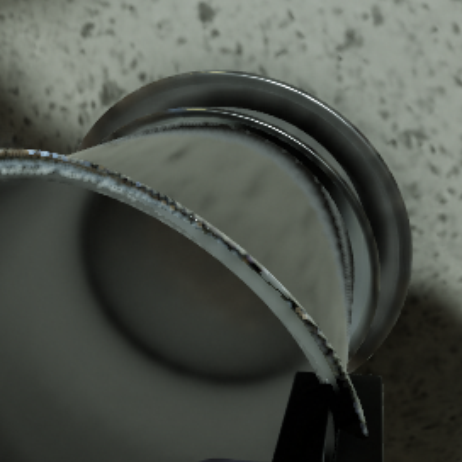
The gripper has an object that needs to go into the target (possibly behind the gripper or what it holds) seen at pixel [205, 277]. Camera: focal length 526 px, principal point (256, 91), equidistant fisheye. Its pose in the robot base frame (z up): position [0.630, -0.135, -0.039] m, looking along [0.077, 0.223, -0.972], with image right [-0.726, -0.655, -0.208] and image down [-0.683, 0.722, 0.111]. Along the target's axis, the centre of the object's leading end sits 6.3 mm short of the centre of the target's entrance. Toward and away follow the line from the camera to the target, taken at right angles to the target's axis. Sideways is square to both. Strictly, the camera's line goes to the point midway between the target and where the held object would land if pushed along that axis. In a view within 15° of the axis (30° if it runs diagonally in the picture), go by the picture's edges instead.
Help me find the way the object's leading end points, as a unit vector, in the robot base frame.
[-0.02, 0.00, -1.00]
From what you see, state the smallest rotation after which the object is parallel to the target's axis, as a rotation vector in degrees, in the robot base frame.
[0, -1, 0]
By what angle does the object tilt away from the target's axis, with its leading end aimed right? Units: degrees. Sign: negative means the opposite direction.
1
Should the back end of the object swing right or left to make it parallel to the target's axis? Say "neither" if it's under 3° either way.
neither
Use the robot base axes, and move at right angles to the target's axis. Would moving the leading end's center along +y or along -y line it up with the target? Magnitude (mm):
+y, 8 mm
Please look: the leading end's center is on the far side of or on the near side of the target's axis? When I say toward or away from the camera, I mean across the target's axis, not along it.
Near side
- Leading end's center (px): (207, 262)
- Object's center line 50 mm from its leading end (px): (139, 347)
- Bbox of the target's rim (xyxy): [64, 115, 371, 403]
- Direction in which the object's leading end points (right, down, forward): [0.23, -0.10, 0.97]
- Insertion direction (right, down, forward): [0.21, -0.11, 0.97]
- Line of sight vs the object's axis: 30°
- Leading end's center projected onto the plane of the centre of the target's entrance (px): (213, 254)
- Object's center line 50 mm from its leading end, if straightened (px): (143, 350)
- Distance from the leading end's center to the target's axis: 9 mm
